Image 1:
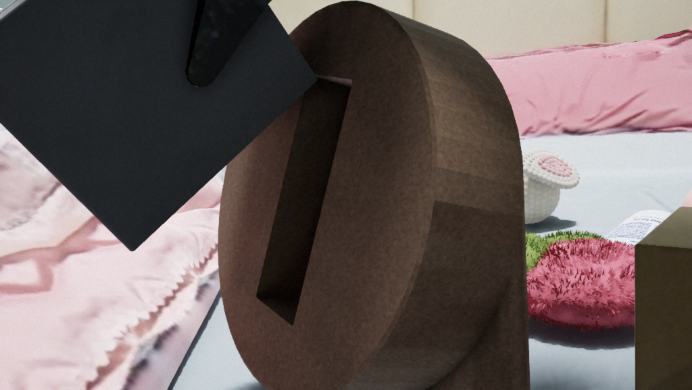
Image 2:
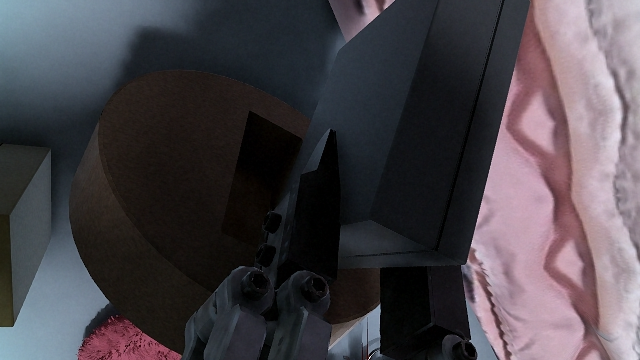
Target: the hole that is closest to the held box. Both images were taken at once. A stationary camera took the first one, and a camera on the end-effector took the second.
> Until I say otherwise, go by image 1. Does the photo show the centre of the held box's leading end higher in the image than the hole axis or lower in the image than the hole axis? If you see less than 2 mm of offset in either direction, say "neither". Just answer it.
higher
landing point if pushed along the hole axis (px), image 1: (286, 169)
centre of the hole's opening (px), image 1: (301, 195)
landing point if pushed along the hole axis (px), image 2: (297, 202)
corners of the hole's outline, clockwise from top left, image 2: (249, 110), (302, 138), (295, 265), (220, 232)
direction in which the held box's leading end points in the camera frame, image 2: [-0.42, 0.17, 0.89]
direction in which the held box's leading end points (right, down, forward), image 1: [0.50, 0.70, 0.51]

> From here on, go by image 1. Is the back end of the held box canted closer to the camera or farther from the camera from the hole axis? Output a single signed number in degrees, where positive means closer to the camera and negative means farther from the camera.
5
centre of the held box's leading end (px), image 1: (214, 155)

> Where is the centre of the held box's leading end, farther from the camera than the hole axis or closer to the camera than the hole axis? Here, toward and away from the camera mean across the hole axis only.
farther
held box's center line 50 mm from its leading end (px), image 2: (414, 116)
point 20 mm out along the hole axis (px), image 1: (247, 186)
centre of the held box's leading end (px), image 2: (335, 154)
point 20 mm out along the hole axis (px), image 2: (294, 142)
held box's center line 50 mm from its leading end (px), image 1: (110, 29)

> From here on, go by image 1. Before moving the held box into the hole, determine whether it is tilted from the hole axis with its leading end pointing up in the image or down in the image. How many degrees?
down, 37°
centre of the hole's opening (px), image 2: (269, 177)
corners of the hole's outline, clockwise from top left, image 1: (308, 73), (353, 79), (292, 326), (255, 296)

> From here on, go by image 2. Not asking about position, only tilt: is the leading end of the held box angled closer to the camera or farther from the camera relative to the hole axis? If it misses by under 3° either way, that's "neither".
farther

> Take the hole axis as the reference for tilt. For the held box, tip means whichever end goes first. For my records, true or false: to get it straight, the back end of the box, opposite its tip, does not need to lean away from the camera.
False
